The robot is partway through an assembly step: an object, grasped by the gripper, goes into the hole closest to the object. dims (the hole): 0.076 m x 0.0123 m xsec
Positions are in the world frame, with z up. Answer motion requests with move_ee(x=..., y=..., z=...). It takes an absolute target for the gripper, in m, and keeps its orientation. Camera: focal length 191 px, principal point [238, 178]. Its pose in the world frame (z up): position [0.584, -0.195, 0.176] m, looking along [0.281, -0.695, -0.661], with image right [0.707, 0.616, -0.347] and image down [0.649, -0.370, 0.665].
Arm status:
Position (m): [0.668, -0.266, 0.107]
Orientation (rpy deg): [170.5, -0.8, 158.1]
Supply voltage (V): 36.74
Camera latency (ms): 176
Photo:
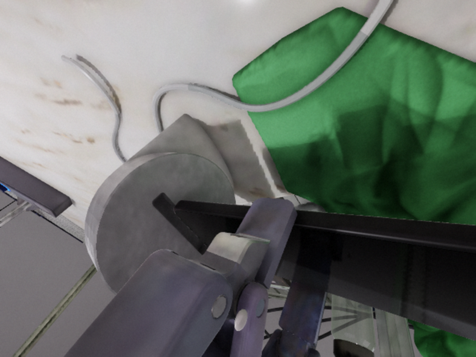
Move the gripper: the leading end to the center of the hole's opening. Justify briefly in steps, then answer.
Now at [0.668, -0.266, 0.107]
Move by [-0.010, -0.004, 0.002]
x: 0.668 - 0.010 = 0.658
y: -0.266 - 0.004 = -0.270
z: 0.107 + 0.002 = 0.109
Final answer: move_ee(x=0.658, y=-0.270, z=0.109)
